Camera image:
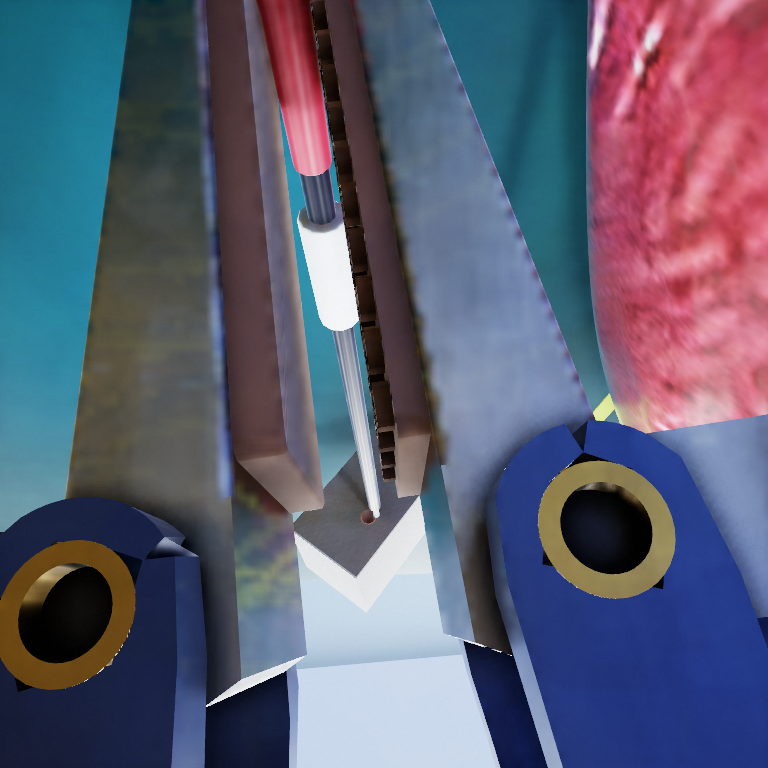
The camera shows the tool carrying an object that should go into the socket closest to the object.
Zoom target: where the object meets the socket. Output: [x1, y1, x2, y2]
[320, 460, 420, 560]
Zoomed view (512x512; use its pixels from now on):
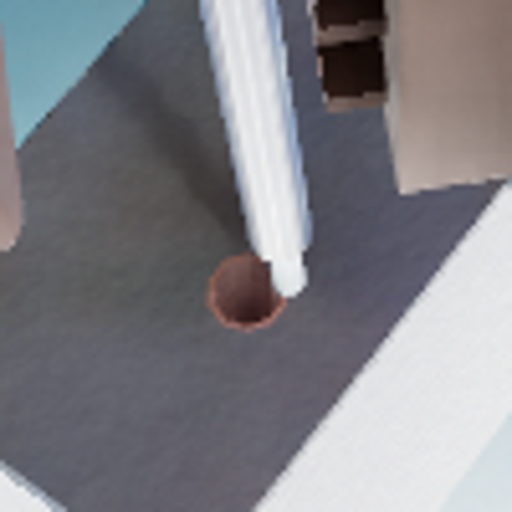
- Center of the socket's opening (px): (247, 291)
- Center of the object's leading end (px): (288, 279)
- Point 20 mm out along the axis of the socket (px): (220, 158)
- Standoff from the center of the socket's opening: 1 mm
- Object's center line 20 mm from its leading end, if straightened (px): (264, 144)
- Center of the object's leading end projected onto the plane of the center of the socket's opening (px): (289, 286)
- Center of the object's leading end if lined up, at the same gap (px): (246, 285)

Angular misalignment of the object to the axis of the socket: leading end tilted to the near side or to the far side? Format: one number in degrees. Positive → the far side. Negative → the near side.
8

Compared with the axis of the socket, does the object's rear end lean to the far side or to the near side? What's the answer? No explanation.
Near side
